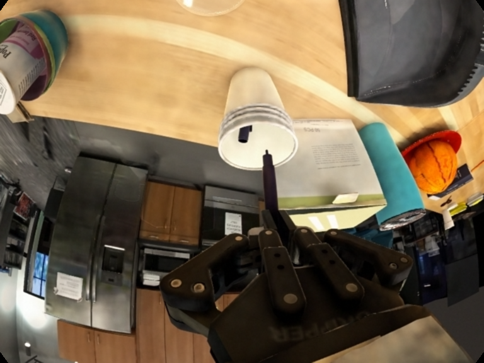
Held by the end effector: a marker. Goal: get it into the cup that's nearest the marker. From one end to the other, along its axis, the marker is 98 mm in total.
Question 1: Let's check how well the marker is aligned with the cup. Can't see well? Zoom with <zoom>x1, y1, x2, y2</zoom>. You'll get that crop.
<zoom>190, 30, 340, 180</zoom>
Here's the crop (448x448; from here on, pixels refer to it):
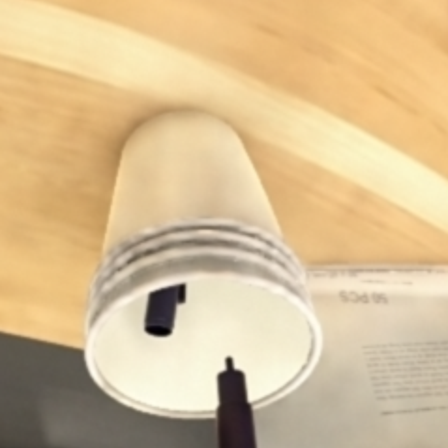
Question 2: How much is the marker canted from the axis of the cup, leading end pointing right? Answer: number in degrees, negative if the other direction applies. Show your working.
Leading end at (228, 356)
20 mm back along its center line: (234, 411)
If it were straight, that would be at (235, 409)
The difference has a component of 1.1 px left
At about 3.26 px/mm, that's 1.1 / 3.26 = 0.3 mm
Its tail end leans asin(0.3 / 20) = 1° that way, so its leading end points right
Final answer: 1
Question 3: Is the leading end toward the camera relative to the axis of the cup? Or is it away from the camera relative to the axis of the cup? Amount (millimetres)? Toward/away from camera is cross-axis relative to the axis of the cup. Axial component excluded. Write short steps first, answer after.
Leading end at (228, 356), cup at (204, 358)
Gap along the axis ≈ 3.4 mm
Pushed straight in, it lands at (227, 348)
Its miss has a component of 7.5 px toward the camera
Scale that way ≈ 1.84 px/mm
Offset = 7.5 / 1.84 = 4.1 mm
Final answer: Toward, 4.1 mm
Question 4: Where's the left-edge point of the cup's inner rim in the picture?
(95, 370)
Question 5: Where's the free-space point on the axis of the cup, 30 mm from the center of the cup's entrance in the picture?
(211, 437)
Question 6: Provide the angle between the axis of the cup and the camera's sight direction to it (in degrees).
53°
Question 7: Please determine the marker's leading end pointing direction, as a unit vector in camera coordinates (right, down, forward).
[-0.02, -0.91, 0.41]
